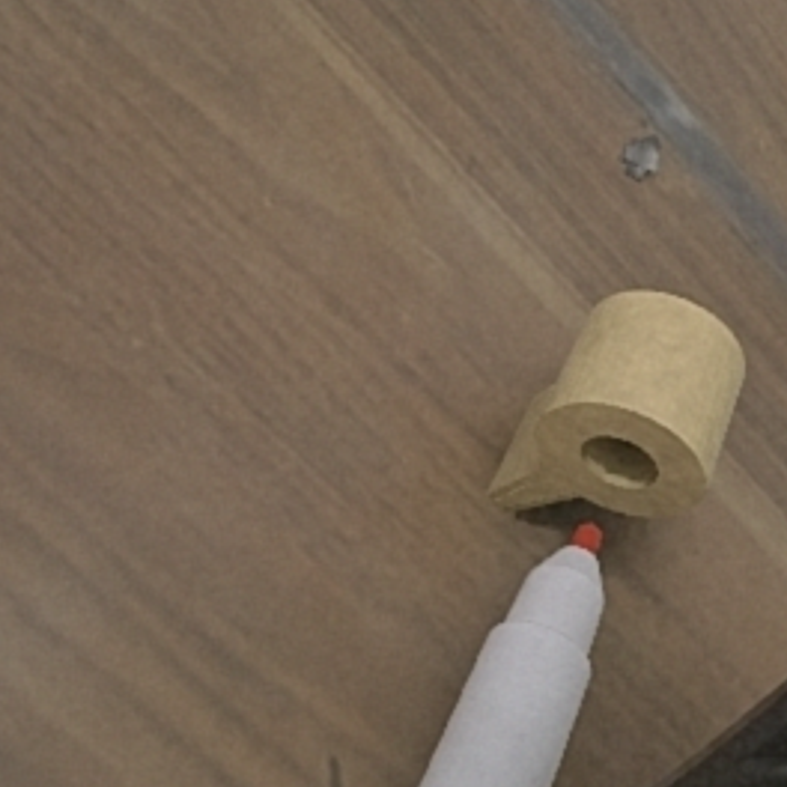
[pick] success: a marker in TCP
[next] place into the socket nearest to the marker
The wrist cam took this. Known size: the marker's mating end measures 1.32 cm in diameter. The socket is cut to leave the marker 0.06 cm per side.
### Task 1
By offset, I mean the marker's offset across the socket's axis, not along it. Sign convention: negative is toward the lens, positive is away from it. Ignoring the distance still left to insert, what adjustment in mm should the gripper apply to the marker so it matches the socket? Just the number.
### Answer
-2

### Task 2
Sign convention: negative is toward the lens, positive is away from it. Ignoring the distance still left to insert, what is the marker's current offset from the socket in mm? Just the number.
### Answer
2

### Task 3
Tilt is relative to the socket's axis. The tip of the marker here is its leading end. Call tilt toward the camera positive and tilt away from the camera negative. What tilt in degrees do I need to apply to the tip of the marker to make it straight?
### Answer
+9°

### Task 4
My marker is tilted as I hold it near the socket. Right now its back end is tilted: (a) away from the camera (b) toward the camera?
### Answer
b

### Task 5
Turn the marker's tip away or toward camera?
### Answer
toward
